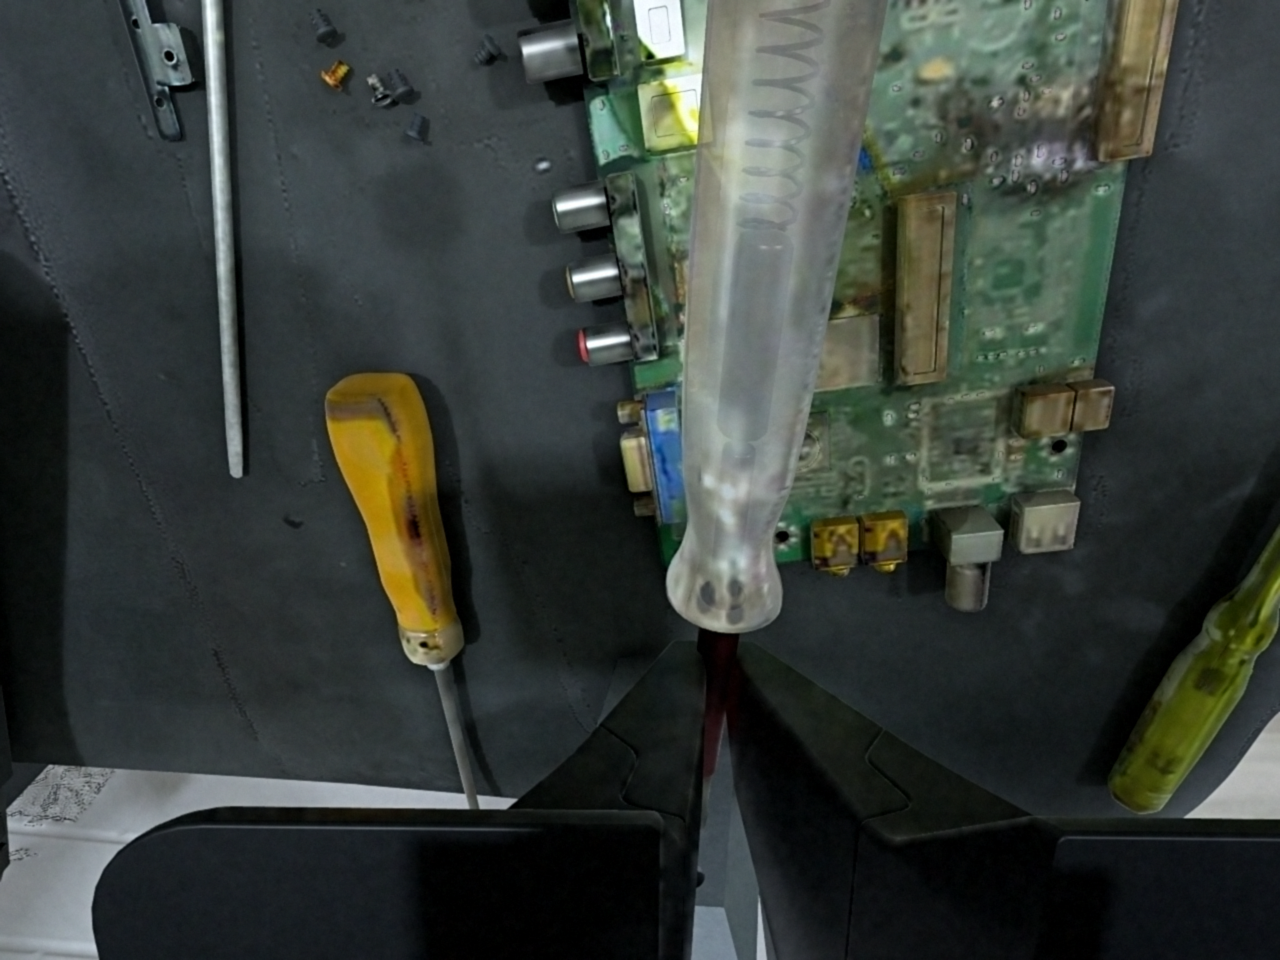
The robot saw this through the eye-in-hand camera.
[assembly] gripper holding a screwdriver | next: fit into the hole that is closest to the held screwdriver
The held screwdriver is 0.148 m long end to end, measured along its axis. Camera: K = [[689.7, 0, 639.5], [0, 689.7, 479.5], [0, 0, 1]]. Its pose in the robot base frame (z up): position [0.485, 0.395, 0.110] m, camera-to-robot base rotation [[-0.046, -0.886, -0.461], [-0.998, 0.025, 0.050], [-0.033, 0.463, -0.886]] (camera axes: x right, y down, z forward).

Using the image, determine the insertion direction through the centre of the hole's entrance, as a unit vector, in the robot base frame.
[-0.99, -0.16, 0.00]

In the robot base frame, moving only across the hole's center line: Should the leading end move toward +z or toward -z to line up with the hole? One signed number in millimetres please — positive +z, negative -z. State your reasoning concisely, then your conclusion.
Move to the right ≈ -3.4 mm, along [0.16, -0.96, -0.22]
Move further from the camera ≈ 0.7 mm, along [-0.04, 0.22, -0.98]
z: -3.4 × -0.22 + 0.7 × -0.98 = 0.1 mm
Answer: 0.1

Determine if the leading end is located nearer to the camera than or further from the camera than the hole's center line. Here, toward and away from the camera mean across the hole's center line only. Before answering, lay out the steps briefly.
Leading end at (695, 831), hole at (690, 876)
Gap along the axis ≈ 13.6 mm
Pushed straight in, it lands at (706, 874)
Its miss has a component of 3.3 px nearer to the camera
Scale that way ≈ 4.75 px/mm
Offset = 3.3 / 4.75 = 0.7 mm
Answer: Nearer

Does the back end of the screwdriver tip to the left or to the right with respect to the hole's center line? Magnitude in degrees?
10 deg right

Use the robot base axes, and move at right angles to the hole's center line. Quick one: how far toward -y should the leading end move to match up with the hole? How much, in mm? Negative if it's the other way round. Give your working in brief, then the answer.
Move to the right ≈ -3.4 mm, along [0.16, -0.96, -0.22]
Move further from the camera ≈ 0.7 mm, along [-0.04, 0.22, -0.98]
y: -3.4 × -0.96 + 0.7 × 0.22 = 3.4 mm
Answer: -3.4

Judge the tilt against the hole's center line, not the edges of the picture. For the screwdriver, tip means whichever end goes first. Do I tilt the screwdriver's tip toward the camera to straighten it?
Yes.

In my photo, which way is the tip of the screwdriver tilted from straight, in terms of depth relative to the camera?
Away from the camera

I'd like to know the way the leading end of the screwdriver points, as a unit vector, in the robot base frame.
[-0.98, 0.06, -0.19]

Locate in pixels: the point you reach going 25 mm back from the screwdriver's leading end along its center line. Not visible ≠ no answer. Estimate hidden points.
(704, 763)

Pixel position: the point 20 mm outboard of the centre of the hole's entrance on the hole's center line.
(671, 811)

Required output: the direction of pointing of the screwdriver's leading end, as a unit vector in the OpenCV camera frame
[-0.01, 0.78, 0.62]

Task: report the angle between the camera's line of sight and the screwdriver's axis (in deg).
25
